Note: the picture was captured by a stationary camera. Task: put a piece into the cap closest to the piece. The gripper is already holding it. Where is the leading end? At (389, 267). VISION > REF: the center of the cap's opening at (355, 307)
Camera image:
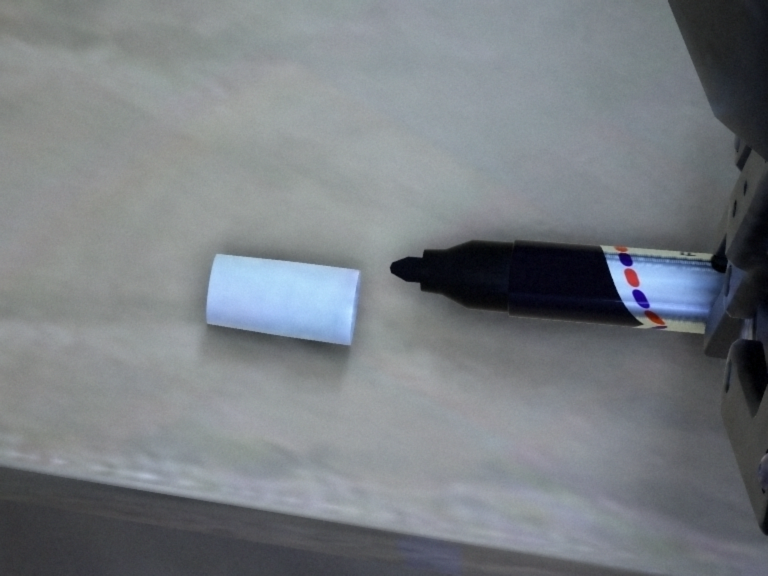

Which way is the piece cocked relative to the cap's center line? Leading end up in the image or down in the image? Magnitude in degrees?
down, 2.8 deg

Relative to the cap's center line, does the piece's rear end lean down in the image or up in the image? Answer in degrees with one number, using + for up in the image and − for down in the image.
2.8

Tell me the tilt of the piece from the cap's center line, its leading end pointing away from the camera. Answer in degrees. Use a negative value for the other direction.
4.7

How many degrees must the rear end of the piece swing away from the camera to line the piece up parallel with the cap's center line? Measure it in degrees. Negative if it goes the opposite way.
4.7

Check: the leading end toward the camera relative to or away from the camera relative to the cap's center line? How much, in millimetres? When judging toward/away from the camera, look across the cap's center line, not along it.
Hard to tell from this view: probably between 6.0 mm toward and 9.0 mm away. A closer look or another angle would help.
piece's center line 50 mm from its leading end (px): (655, 289)
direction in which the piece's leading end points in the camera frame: [-0.99, -0.08, 0.12]
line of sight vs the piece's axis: 82.9 deg
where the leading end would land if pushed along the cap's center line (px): (360, 263)
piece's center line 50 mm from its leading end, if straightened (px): (652, 302)
